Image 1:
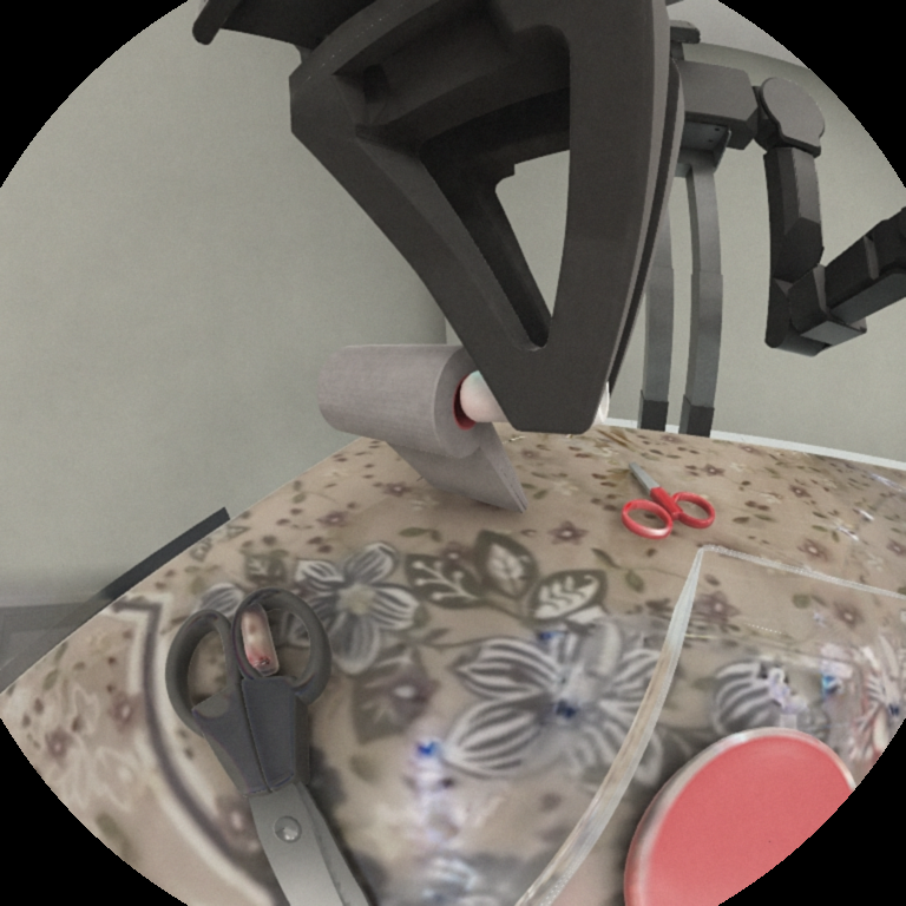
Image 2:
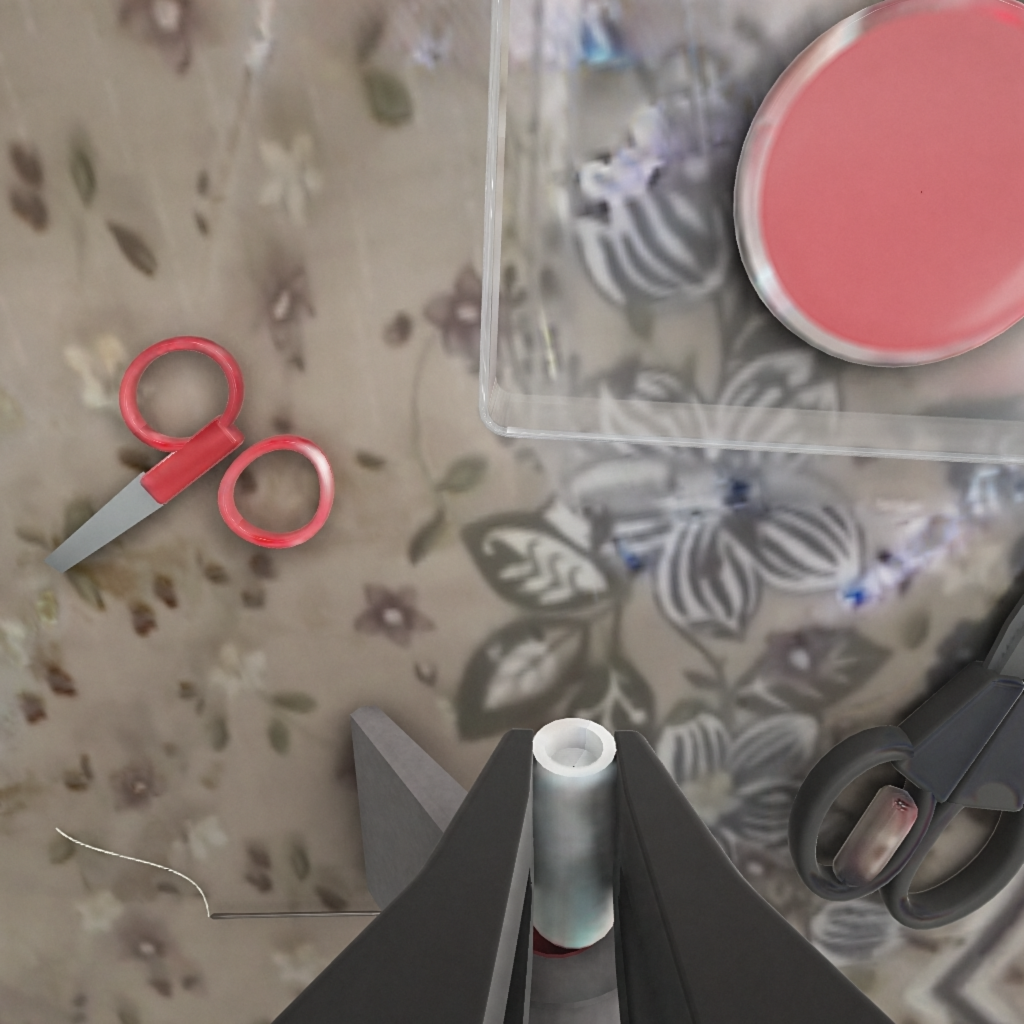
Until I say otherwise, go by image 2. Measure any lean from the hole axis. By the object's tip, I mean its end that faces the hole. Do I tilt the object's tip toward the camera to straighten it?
Yes.
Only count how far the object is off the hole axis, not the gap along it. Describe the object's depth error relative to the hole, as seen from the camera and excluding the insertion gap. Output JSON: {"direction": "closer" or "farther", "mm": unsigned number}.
{"direction": "closer", "mm": 2.0}
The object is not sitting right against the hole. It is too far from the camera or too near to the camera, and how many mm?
Too near to the camera, by 2.0 mm.
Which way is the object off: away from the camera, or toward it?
toward
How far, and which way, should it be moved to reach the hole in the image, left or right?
2.2 mm left
